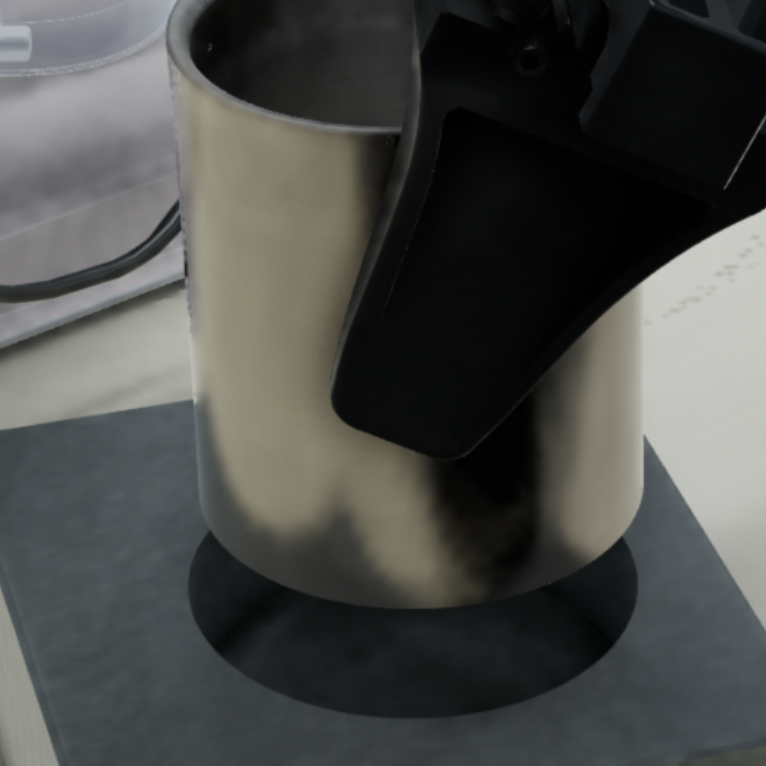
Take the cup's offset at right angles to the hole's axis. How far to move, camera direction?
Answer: 6.5 mm toward the camera.
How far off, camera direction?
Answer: 6.5 mm too far from the camera.
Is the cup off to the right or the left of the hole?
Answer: It's off to the right.
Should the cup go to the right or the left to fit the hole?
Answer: It should go to the left.
